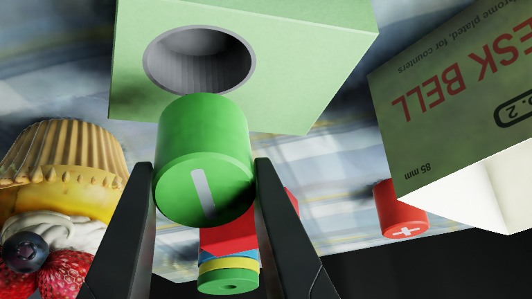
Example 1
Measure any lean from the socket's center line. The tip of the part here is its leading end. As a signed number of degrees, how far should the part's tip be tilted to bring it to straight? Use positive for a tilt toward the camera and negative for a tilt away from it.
+22°
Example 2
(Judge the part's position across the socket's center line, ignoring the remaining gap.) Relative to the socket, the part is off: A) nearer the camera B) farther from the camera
B
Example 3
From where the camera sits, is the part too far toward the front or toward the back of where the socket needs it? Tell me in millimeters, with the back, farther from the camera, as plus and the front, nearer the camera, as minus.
+11.9 mm
